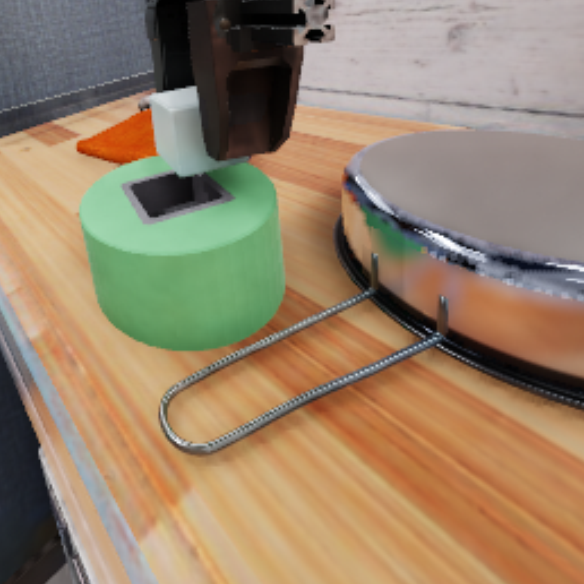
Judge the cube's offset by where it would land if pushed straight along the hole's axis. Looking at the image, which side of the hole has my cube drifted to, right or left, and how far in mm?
Right, 11 mm
